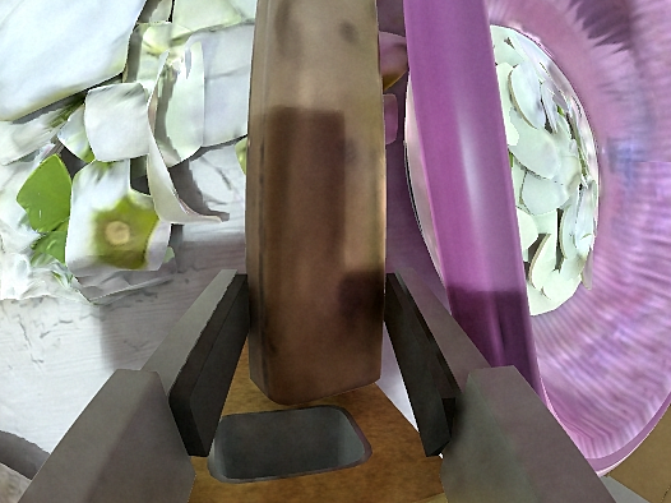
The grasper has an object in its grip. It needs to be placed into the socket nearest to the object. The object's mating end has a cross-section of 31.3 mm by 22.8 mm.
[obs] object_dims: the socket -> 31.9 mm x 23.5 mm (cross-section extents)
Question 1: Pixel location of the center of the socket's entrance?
(285, 439)
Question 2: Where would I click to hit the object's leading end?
(314, 381)
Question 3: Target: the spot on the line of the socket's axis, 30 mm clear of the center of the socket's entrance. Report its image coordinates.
(280, 310)
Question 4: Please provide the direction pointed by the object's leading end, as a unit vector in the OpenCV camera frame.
[0.00, 0.99, 0.16]
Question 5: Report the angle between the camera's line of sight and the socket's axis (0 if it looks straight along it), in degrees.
53
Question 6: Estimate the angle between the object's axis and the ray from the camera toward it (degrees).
66
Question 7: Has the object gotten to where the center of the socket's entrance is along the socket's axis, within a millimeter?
no
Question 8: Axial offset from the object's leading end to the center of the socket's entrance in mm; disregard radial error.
5.6 mm
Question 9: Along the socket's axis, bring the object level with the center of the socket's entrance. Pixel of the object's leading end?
(314, 399)
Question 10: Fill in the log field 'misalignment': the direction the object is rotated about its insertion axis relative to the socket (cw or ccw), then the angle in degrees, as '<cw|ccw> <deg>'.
ccw 15
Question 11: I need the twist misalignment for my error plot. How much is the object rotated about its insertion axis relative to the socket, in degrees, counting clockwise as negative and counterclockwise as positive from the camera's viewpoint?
15°
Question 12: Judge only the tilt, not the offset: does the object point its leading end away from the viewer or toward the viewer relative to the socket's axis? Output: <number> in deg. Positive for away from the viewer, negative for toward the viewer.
-3
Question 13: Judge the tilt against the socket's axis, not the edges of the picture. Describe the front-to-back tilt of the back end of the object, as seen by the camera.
Leaning away from the camera
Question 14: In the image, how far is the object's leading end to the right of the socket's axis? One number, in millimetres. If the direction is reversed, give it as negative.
7.3
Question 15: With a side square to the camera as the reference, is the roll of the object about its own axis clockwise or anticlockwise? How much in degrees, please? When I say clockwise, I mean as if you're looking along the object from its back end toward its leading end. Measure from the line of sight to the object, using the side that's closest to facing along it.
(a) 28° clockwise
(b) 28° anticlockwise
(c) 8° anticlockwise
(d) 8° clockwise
b
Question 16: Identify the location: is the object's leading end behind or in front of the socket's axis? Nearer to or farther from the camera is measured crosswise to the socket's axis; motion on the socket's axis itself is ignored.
behind
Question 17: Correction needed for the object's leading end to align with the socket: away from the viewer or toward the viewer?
toward
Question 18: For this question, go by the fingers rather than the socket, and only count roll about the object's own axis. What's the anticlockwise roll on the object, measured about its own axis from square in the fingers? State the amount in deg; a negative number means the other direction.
30
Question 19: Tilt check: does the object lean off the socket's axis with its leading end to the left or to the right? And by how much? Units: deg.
0°
